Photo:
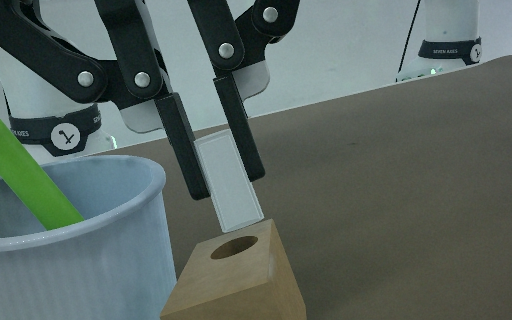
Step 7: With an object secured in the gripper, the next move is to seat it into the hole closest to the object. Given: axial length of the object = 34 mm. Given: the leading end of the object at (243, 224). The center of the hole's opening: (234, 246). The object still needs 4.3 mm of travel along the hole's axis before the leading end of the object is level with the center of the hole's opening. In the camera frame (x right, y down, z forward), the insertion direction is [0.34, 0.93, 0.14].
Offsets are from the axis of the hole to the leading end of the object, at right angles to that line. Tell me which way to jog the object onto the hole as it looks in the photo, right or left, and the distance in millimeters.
Left, 6.0 millimeters

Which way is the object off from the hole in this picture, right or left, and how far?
Right, 6.0 mm

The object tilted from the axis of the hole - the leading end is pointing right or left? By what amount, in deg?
2° left

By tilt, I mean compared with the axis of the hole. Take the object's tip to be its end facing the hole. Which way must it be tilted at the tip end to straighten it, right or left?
right

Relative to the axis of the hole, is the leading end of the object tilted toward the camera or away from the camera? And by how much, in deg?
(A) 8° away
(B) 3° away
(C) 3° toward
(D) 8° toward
D

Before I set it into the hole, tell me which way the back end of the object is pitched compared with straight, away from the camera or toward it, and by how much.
Away from the camera by 8°

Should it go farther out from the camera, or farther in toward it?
Farther in toward the camera, 7.0 mm.
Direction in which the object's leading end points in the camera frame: [0.33, 0.94, 0.00]
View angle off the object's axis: 83°
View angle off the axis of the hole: 73°
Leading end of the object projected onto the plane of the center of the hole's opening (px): (247, 235)
